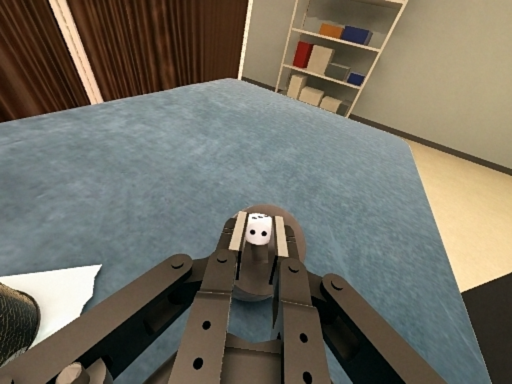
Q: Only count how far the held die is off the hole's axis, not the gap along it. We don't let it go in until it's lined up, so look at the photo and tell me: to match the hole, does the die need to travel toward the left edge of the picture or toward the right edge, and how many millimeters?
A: Toward the right edge, 8 mm
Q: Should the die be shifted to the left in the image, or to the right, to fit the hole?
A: It should be shifted to the right.
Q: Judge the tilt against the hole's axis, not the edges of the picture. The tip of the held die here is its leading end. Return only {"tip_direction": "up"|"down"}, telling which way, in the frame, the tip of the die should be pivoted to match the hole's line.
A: {"tip_direction": "down"}
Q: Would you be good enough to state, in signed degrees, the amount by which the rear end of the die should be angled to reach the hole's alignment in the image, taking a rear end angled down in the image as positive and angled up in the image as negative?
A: -16.9°
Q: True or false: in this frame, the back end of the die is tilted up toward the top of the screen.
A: False
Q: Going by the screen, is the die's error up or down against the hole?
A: The error is up on the screen.
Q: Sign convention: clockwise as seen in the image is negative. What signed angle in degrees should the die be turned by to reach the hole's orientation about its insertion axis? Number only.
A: 10.9
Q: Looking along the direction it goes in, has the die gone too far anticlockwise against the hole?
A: No
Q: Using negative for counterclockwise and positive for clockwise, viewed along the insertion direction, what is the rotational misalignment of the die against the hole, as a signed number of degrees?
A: +10.9°
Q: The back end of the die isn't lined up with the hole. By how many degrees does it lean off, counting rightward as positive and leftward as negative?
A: -13.8°
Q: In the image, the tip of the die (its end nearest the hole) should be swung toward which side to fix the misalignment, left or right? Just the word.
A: left
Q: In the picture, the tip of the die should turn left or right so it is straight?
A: left
